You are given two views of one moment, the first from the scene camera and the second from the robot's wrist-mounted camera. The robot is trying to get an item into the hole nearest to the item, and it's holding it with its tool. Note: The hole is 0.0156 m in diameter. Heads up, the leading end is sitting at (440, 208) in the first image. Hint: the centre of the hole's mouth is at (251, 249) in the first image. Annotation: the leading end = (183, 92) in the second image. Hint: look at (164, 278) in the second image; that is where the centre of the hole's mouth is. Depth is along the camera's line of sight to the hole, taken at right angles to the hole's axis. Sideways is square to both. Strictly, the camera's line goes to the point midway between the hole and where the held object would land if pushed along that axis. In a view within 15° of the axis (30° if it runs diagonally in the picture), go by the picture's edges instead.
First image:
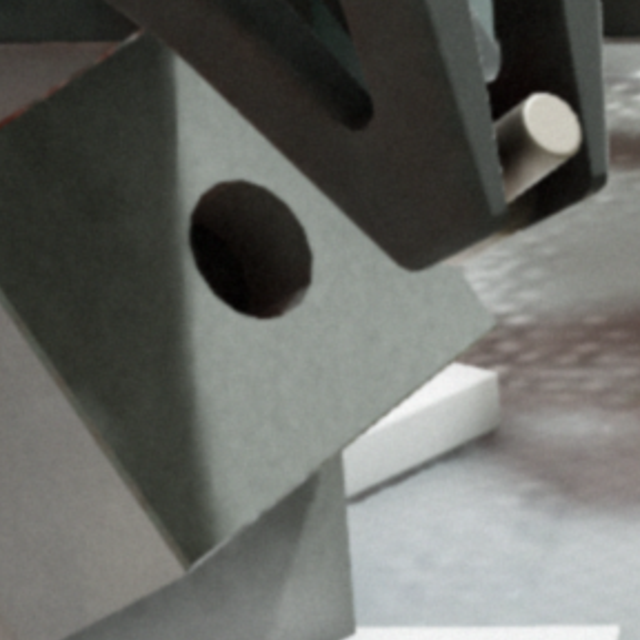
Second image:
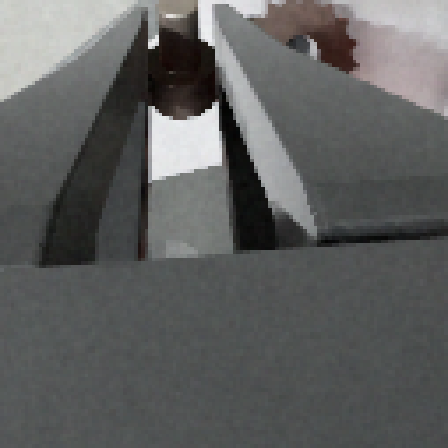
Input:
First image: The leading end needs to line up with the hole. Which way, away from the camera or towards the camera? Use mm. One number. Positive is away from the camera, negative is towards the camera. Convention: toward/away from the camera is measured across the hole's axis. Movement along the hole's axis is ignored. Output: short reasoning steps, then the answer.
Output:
The first image: leading end at (440, 208), hole at (251, 249)
The second image: leading end at (183, 92), hole at (164, 278)
Let g be the gap along the axis, d the offset away from the first image's camera, and s the offset downward in the first image
s ≈ 6.3 mm
In the first image it looks 18.1 mm out along the axis: 0.66 g + 0.75 d - 0.01 s = 18.1
In the second image it looks 6.1 mm across the axis (right is positive): -1.0 d - 0.04 s = 6.1
Solving: g = 34.7 mm, d = -6.4 mm
So: 6.4
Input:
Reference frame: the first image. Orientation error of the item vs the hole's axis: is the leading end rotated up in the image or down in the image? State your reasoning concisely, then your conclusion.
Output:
Leading end at (440, 208)
10 mm back along its center line: (496, 166)
If it were straight, that would be at (500, 173)
The difference has a component of 8.0 px up in the image
At about 10.17 px/mm, that's 8.0 / 10.17 = 0.8 mm
Its back end leans asin(0.8 / 10) = 5° that way, so its leading end points down in the image
So: Down
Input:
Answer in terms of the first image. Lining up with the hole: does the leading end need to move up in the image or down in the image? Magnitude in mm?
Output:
Up, 6.3 mm
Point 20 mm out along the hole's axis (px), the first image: (361, 183)
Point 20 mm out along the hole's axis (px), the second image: (157, 193)
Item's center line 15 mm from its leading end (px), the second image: (178, 25)
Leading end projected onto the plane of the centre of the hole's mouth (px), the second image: (193, 241)
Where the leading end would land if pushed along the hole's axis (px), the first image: (242, 323)
